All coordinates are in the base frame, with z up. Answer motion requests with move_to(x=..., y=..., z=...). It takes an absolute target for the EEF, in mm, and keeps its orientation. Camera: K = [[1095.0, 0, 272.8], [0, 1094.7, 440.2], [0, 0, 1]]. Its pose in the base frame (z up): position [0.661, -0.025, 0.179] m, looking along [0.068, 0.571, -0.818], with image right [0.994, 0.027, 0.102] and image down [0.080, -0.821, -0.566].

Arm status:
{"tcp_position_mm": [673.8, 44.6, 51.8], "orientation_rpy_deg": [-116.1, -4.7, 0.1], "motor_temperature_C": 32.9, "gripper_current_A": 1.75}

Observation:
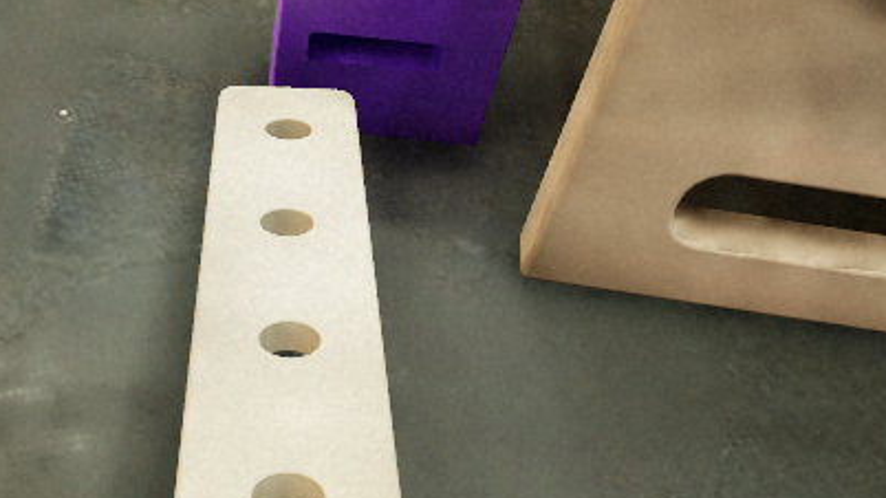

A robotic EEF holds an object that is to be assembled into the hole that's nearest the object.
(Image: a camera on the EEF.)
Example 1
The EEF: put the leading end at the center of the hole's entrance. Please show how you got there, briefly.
Now at [673.8, 44.6, 51.8]
Move by [20.2, 16.7, 2.7]
x: 673.8 + 20.2 = 694.0
y: 44.6 + 16.7 = 61.3
z: 51.8 + 2.7 = 54.5
=> move_to(x=694.0, y=61.3, z=54.5)
